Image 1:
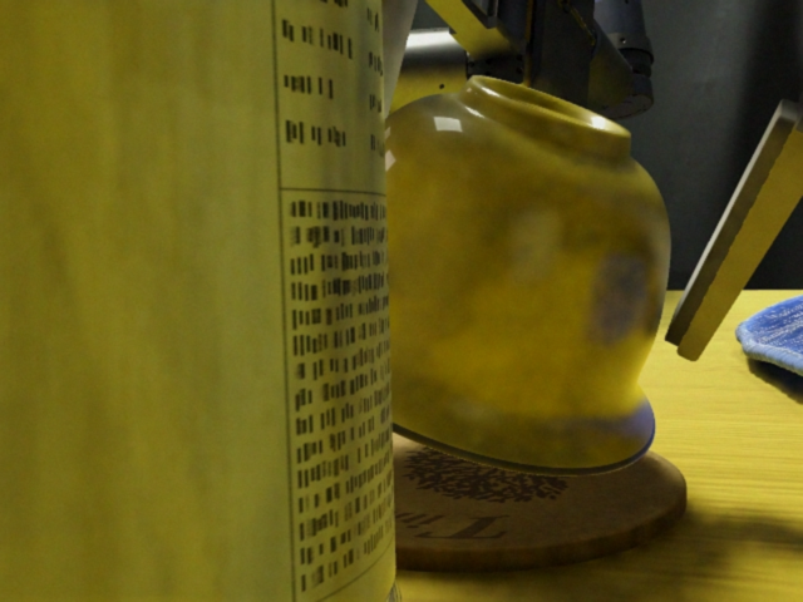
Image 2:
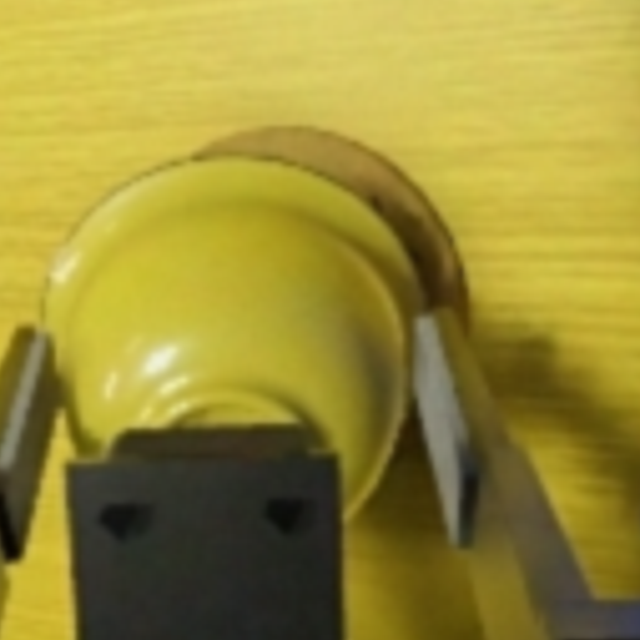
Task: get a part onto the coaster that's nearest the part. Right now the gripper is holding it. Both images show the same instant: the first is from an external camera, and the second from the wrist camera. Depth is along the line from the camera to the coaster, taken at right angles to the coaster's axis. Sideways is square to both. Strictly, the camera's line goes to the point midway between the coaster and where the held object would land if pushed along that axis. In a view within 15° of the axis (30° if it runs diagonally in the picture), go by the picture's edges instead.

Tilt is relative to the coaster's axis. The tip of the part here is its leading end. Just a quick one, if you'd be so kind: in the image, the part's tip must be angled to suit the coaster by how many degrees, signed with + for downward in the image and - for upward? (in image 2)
+21.7°
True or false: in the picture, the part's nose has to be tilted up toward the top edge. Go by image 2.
False
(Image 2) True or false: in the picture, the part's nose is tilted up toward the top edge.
True
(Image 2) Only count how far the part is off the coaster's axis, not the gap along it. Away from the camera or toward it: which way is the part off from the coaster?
away
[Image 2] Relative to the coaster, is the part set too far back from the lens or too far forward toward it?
Too far back from the lens, 1 mm.
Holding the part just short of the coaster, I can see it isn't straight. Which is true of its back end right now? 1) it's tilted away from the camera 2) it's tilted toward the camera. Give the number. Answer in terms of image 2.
2
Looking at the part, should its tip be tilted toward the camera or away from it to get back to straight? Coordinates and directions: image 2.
toward
